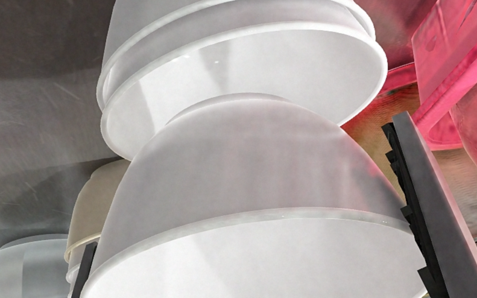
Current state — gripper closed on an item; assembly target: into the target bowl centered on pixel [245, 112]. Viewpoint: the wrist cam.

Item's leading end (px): x=235, y=144
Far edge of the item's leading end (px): x=245, y=184
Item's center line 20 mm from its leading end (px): x=244, y=200
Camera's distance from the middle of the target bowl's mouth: 18.3 cm
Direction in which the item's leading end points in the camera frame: [-0.08, -0.77, 0.63]
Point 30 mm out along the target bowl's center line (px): x=268, y=201
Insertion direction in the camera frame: [-0.19, -0.87, 0.45]
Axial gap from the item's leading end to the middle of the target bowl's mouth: 9.8 mm
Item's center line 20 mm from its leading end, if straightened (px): x=250, y=204
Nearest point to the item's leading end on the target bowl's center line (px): x=252, y=139
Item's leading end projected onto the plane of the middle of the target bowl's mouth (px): x=228, y=116
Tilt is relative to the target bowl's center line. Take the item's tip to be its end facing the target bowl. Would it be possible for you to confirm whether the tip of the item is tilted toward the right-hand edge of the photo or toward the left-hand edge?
It is tilted toward the right-hand edge.
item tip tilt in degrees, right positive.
4
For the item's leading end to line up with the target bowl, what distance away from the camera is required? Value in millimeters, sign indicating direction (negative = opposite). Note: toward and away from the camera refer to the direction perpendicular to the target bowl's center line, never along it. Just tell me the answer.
-0.2
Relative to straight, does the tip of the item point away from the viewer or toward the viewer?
away
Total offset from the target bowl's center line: 5.4 mm
